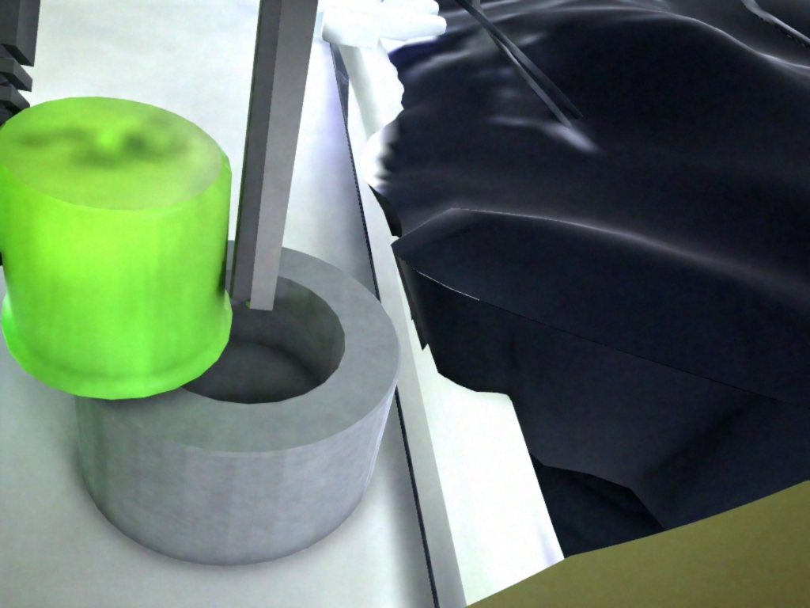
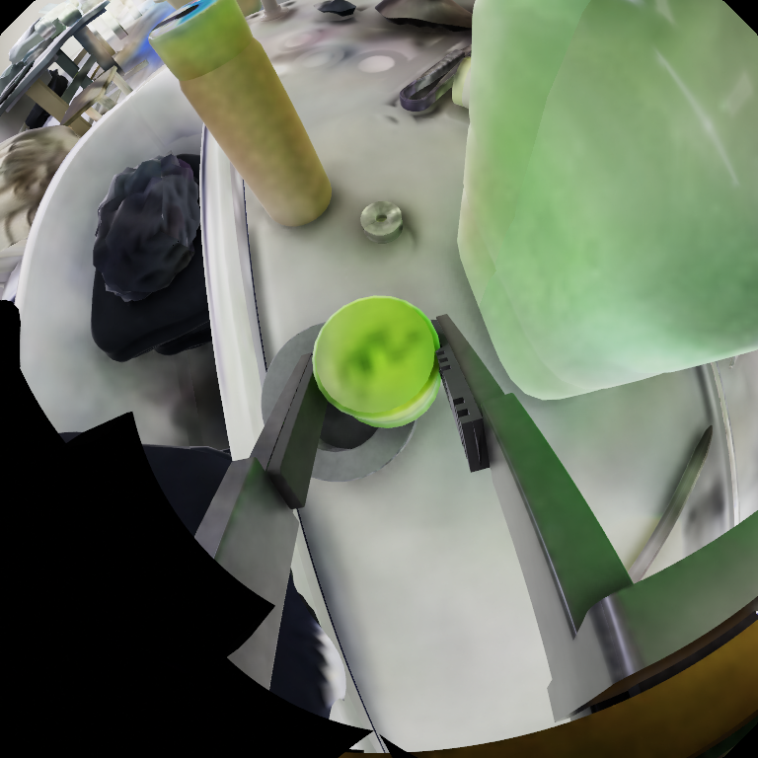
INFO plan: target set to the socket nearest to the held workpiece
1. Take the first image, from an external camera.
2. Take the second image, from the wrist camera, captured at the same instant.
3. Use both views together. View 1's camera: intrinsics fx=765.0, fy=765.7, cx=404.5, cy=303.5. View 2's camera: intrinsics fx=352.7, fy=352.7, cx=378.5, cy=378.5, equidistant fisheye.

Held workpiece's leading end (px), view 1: (122, 320)
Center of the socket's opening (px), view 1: (244, 330)
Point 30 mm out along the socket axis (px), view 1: (259, 190)
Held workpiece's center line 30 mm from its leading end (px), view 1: (124, 174)
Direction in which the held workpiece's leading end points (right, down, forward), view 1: [-0.25, 0.73, 0.64]
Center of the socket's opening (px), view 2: (334, 399)
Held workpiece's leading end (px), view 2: (387, 374)
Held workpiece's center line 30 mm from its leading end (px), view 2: (367, 351)
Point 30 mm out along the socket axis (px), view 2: (306, 391)
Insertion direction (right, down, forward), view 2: [0.14, 0.14, 0.98]
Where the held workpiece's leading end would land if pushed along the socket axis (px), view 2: (388, 375)
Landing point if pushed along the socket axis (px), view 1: (122, 335)

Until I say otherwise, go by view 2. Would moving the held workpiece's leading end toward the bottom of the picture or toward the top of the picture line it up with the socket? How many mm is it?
Down, 8.3 mm

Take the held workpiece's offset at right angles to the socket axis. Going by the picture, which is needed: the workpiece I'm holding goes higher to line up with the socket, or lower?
lower

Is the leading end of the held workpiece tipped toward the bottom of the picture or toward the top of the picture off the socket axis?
Down

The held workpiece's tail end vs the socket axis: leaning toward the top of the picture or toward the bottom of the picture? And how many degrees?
Up, 3 deg

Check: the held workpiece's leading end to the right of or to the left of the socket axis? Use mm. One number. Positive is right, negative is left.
+19.6

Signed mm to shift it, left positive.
19.6 mm

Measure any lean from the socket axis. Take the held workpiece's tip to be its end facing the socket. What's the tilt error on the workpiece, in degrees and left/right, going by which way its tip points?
3° right

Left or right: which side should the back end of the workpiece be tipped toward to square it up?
Right
